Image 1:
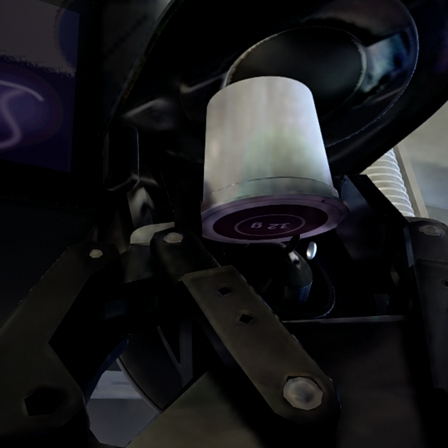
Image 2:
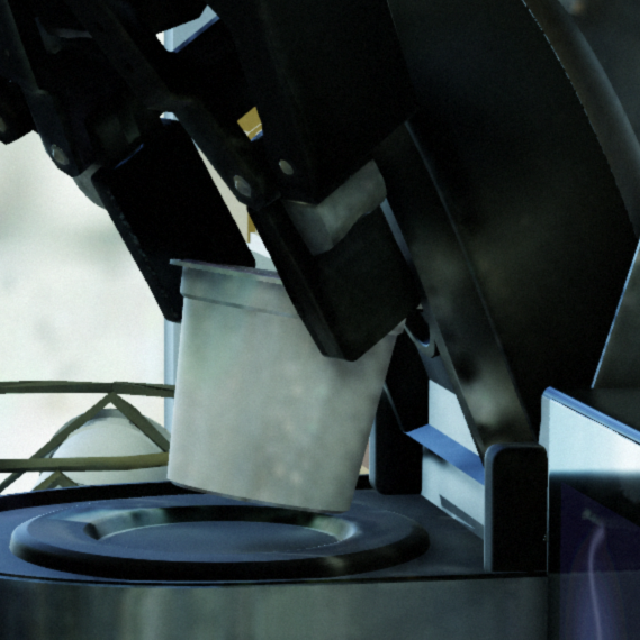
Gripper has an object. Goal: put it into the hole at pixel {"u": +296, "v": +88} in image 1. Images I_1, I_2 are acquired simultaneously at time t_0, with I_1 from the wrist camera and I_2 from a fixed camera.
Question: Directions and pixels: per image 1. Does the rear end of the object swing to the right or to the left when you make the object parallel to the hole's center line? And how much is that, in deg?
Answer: right, 5°
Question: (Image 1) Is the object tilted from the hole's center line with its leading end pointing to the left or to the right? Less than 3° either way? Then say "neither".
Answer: right
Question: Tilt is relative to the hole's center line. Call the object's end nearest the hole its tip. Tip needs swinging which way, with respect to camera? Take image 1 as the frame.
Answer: Away from the camera.
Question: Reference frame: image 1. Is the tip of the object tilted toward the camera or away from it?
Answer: toward
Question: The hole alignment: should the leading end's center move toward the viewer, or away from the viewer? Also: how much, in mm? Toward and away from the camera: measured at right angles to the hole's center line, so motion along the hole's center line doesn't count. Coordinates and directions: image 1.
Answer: away, 6.0 mm
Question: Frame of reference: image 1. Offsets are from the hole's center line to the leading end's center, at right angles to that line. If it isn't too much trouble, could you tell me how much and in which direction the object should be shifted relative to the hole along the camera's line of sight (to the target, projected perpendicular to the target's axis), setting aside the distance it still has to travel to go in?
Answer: 6.0 mm away from the camera
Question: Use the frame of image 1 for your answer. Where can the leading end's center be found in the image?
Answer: (258, 104)
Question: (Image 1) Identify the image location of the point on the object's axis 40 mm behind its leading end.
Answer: (268, 211)
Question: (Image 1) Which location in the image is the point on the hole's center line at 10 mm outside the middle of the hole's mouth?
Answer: (300, 109)
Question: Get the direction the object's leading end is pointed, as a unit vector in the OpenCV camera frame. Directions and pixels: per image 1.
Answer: [-0.04, -0.95, 0.30]
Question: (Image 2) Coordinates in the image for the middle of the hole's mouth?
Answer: (221, 527)
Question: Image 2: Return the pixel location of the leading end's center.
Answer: (257, 497)
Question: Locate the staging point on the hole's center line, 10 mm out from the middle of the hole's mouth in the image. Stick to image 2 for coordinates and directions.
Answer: (221, 478)
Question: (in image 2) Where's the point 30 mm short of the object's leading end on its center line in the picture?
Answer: (284, 349)
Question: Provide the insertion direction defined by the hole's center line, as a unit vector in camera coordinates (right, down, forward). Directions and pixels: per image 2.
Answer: [-0.01, 0.99, 0.11]
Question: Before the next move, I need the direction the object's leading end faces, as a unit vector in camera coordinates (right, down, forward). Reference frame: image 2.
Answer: [-0.18, 0.98, 0.01]
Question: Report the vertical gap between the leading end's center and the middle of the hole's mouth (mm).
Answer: 8.3 mm
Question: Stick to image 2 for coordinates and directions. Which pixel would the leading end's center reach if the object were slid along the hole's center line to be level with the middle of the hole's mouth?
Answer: (257, 538)
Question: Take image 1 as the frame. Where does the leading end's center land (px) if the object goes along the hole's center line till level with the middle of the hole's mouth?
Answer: (255, 87)
